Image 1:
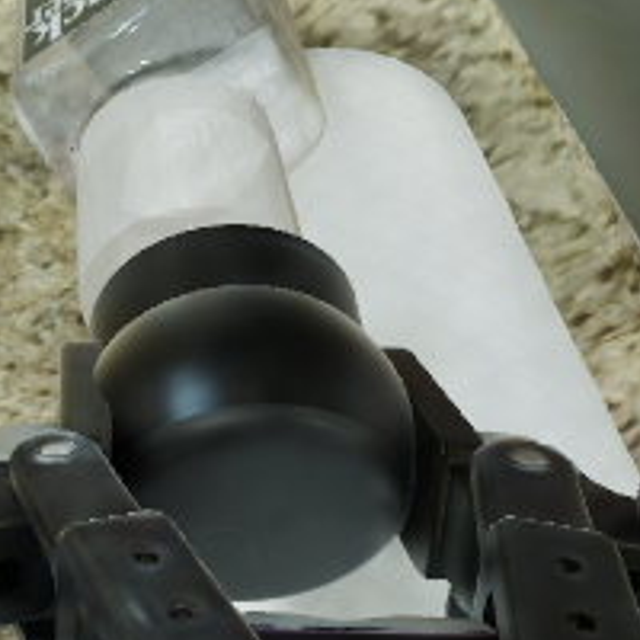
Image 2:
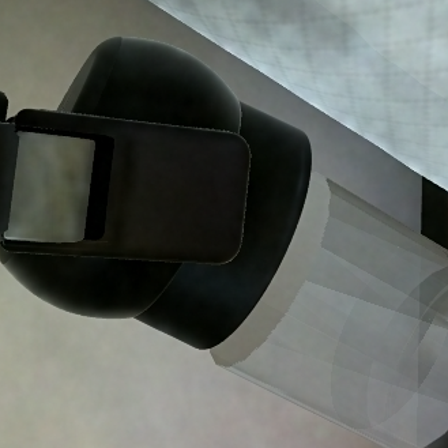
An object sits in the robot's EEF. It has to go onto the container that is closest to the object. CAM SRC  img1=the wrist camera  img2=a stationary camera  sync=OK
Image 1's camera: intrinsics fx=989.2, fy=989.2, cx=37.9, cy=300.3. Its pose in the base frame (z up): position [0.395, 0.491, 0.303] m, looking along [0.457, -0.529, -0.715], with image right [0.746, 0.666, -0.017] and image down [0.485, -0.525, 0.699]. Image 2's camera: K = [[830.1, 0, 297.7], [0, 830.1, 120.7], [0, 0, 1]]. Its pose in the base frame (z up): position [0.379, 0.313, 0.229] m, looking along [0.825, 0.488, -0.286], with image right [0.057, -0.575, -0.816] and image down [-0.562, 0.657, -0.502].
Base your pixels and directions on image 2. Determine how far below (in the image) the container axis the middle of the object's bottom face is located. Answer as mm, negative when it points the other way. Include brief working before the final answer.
Leading end at (247, 235), container at (266, 265)
Gap along the axis ≈ 4.9 mm
Pushed straight on, it lands at (267, 246)
Its miss has a component of 17.0 px toward the top of the picture
Scale that way ≈ 5.08 px/mm
Offset = 17.0 / 5.08 = 3.3 mm
Final answer: -3.3
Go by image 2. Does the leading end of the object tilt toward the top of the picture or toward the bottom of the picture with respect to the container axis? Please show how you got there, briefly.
Leading end at (247, 235)
30 mm back along its center line: (111, 170)
If it were straight, that would be at (115, 162)
The difference has a component of 9.4 px toward the bottom of the picture
At about 5.33 px/mm, that's 9.4 / 5.33 = 1.8 mm
Its rear end leans asin(1.8 / 30) = 3° that way, so its leading end points toward the top of the picture
Final answer: up
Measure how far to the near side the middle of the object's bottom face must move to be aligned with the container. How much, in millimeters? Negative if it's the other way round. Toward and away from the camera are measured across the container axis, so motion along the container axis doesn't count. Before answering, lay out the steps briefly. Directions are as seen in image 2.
Image 2: leading end at (247, 235), container at (266, 265)
Image 1: leading end at (221, 329), container at (194, 295)
Let g be the gap along the axis, d the offset away from image 2's camera, and s the offset downward in image 2
s ≈ -3.3 mm
In image 2 it looks 6.3 mm out along the axis: 0.94 g + 0.34 d = 6.3
In image 1 it looks 4.0 mm across the axis (right is positive): 0.97 d + 0.23 s = 4.0
Solving: g = 4.9 mm, d = 4.9 mm
Final answer: 4.9
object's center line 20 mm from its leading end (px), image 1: (234, 410)
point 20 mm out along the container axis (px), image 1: (205, 379)
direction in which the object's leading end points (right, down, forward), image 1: [0.03, -0.65, 0.75]
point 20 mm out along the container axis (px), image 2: (179, 217)
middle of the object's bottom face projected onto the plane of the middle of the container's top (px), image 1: (218, 309)
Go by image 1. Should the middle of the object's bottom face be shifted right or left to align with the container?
left
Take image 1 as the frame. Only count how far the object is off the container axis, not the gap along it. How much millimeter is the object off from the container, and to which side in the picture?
4.0 mm to the right
